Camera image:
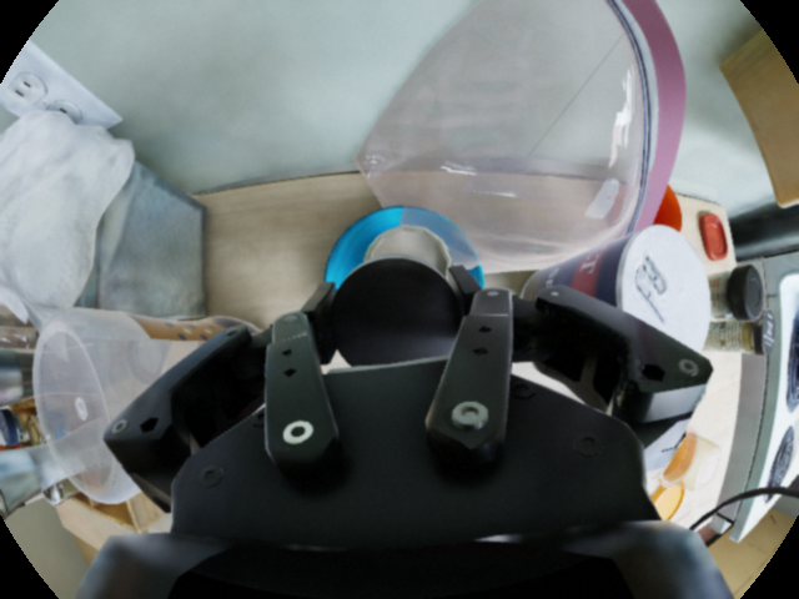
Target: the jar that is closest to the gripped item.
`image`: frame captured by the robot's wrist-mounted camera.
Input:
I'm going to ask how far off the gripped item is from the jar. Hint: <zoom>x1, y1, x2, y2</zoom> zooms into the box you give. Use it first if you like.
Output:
<zoom>280, 190, 560, 470</zoom>
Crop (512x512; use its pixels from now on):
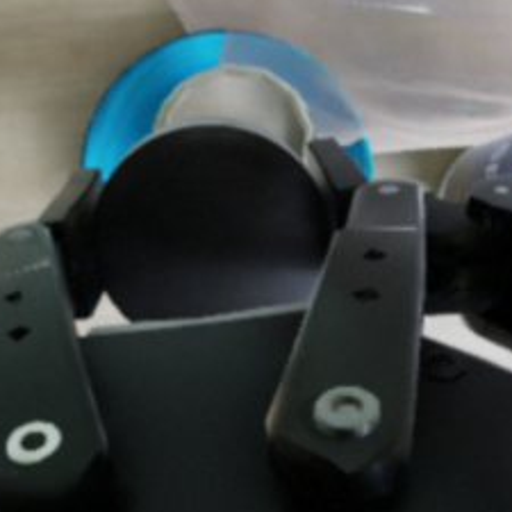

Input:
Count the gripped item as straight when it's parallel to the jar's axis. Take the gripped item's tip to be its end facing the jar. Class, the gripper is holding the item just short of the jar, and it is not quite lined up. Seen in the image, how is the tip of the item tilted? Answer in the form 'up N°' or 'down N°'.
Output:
up 20°

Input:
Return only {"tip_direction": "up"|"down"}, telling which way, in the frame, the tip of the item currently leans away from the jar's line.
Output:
{"tip_direction": "up"}

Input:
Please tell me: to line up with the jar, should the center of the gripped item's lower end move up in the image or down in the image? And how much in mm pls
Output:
up, 26 mm

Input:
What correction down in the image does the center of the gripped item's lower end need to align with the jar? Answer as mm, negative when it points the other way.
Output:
-26

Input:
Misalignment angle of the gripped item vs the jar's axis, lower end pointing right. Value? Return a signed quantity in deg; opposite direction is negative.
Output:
0
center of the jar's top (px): [236, 137]
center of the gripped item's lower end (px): [211, 228]
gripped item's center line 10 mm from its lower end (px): [210, 243]
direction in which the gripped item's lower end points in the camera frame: [0.00, -0.26, 0.97]
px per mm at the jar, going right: 3.6

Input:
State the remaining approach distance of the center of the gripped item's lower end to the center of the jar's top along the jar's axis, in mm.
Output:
Hard to tell from nearly end-on: roughly 26 to 42 mm. A side view would settle it.
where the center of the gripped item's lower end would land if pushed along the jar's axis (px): [211, 231]
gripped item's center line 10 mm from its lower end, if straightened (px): [211, 226]
